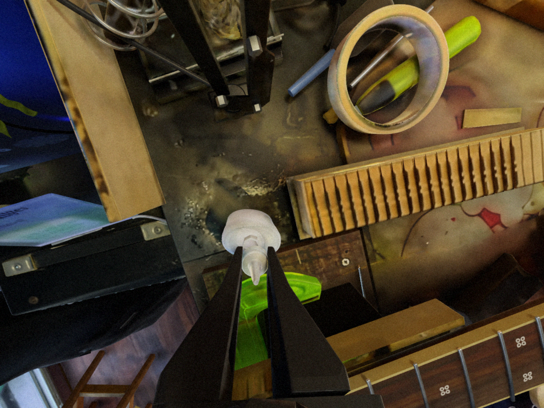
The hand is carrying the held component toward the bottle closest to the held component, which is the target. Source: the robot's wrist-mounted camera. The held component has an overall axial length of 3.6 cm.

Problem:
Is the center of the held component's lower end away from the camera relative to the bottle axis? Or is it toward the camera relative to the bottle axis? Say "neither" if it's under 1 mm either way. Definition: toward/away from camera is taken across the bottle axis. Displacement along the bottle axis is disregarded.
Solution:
Away
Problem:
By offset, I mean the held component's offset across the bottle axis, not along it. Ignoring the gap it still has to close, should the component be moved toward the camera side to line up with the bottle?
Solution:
Yes
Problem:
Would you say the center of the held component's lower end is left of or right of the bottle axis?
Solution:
Right
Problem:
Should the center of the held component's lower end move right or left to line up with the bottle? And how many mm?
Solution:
2 mm left
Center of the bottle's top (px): (251,246)
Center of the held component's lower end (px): (254,258)
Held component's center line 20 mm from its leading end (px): (255,270)
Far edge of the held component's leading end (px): (255,270)
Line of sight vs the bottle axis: 17°
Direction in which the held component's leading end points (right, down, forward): [-0.09, -0.12, 0.99]
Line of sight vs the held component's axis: 19°
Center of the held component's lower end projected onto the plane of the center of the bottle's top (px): (254,250)
